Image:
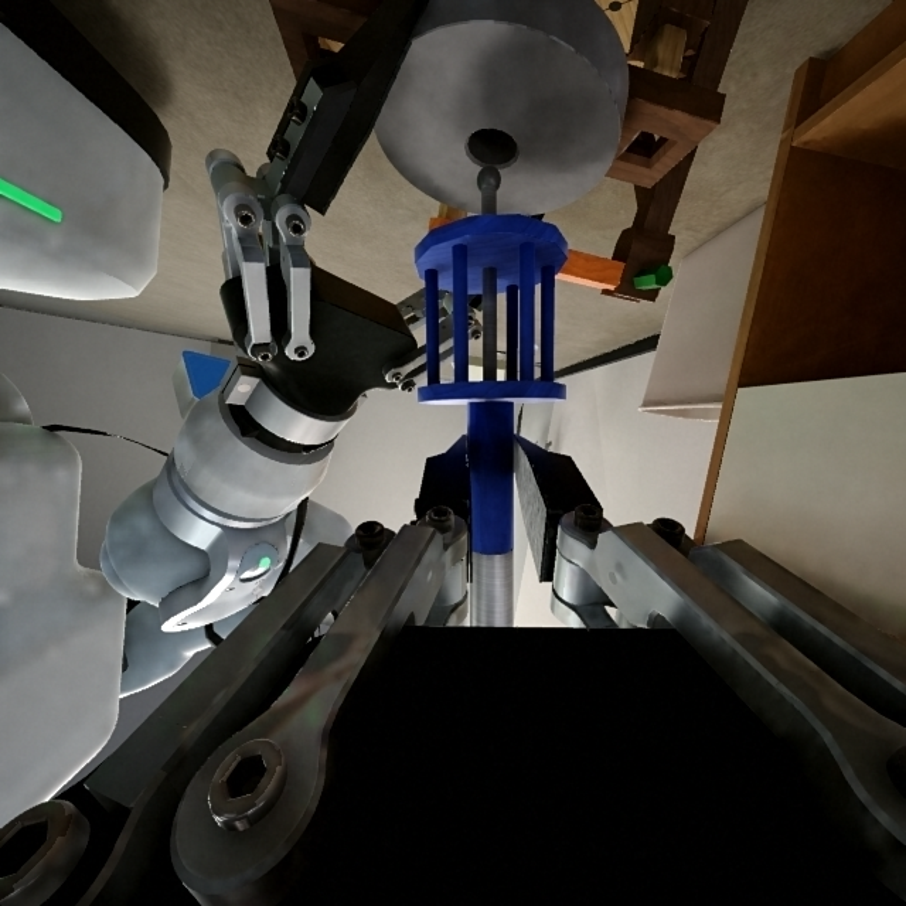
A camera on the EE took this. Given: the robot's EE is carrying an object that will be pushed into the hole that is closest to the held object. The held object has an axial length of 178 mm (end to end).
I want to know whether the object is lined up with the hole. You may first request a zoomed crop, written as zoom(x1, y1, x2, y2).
zoom(390, 40, 620, 270)
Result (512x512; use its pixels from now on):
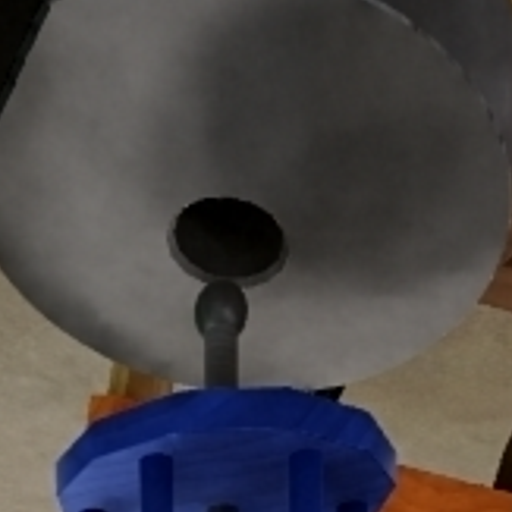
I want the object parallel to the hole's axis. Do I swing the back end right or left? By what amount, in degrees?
left, 10°
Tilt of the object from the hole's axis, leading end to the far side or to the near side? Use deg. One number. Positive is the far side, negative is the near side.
0
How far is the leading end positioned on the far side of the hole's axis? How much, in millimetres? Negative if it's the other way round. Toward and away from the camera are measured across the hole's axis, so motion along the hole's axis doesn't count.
-4.2
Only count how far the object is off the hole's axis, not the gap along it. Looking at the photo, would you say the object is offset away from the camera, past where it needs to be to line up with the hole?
No
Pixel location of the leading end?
[220, 283]
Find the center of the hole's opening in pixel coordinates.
[227, 246]
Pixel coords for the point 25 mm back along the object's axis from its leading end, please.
[221, 461]
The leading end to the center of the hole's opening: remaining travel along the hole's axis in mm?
8.2 mm
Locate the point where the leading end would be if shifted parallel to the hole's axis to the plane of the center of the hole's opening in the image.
[230, 224]
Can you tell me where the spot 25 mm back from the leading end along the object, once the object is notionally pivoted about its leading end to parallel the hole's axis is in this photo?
[192, 459]
